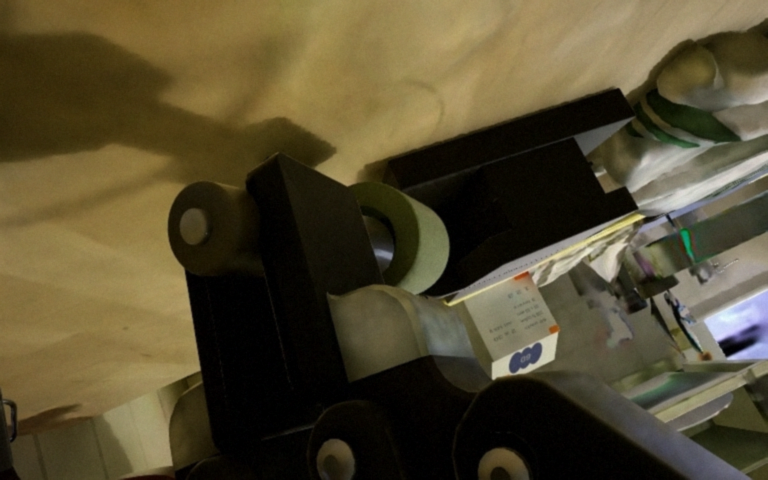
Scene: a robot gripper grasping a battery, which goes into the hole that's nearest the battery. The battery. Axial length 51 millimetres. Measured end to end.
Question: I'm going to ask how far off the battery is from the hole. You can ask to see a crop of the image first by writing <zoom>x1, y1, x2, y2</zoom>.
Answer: <zoom>180, 90, 460, 370</zoom>
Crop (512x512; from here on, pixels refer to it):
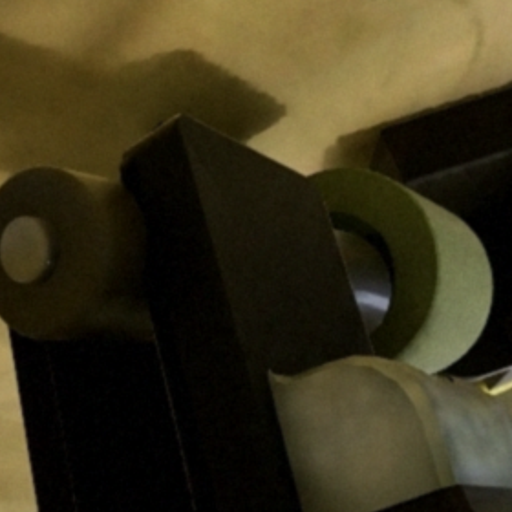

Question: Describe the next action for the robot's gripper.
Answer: Swing the battery's rear end 3° up in the image and 4° closer to the camera, pivoting on its leading end. Move the battery 1.7 mm up in the image and 3.3 mm farther from the camera. Then slide it straight in.

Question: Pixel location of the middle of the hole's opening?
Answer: (337,271)

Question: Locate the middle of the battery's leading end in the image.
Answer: (344,287)

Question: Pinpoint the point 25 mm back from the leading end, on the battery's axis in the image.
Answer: (231,277)

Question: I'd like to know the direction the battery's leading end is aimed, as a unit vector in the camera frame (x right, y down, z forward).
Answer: [0.43, 0.05, 0.90]

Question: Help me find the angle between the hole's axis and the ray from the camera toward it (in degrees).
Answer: 24

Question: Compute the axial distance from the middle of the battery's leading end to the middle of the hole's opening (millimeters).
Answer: 4.1

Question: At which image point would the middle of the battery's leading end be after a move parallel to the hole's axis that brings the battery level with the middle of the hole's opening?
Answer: (356,289)

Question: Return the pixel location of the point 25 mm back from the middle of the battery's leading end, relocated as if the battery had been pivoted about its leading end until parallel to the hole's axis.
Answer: (248,266)
